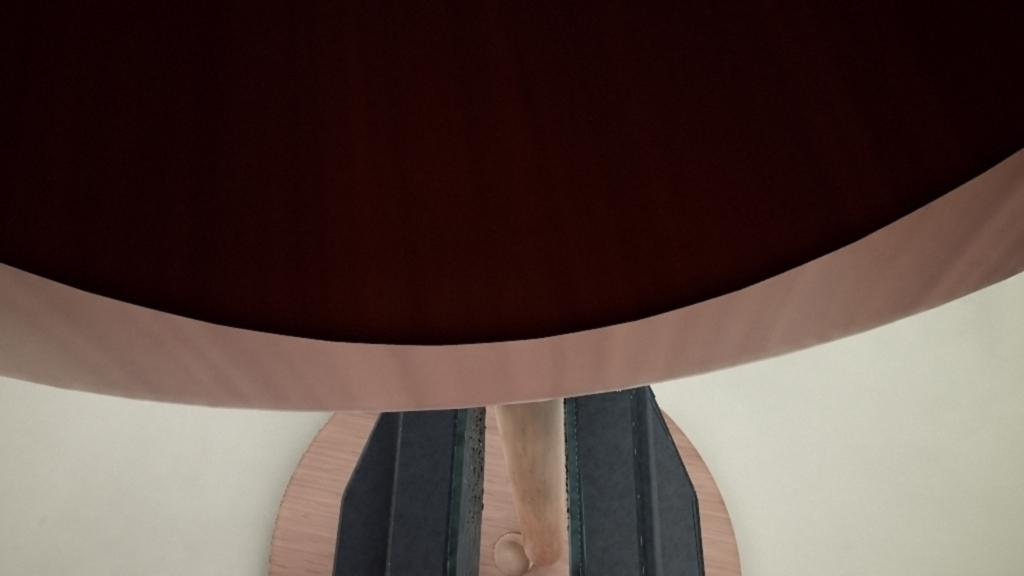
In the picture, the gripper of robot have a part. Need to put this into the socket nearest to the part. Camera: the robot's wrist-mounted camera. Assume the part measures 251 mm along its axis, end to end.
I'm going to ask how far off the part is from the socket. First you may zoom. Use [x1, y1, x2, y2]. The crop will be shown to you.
[480, 426, 630, 576]
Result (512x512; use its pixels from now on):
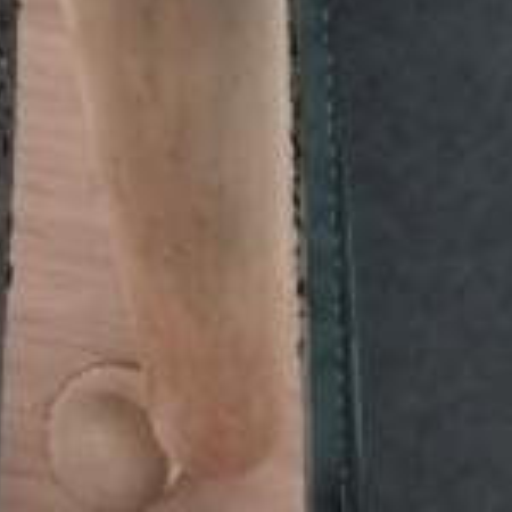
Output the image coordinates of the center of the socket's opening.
(118, 435)
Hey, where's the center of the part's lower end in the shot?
(218, 410)
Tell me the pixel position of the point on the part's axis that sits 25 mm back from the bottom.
(211, 347)
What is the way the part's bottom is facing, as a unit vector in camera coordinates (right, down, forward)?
[0.06, 0.47, 0.88]
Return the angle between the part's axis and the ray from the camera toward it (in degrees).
11
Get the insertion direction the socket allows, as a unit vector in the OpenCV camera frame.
[-0.15, 0.51, 0.85]
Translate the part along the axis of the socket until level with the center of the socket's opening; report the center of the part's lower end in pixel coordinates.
(206, 426)
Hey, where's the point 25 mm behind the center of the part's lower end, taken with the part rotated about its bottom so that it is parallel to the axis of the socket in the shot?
(275, 335)
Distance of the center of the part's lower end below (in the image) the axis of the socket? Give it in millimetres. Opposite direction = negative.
-1.1
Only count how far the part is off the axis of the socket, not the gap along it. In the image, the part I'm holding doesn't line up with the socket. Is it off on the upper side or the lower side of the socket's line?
upper
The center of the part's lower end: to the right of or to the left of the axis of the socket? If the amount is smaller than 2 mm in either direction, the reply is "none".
Right
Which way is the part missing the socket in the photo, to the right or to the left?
It's missing it to the right.
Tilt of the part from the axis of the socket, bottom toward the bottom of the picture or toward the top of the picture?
Up
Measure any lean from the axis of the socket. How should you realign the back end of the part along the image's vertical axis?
Tilt it up
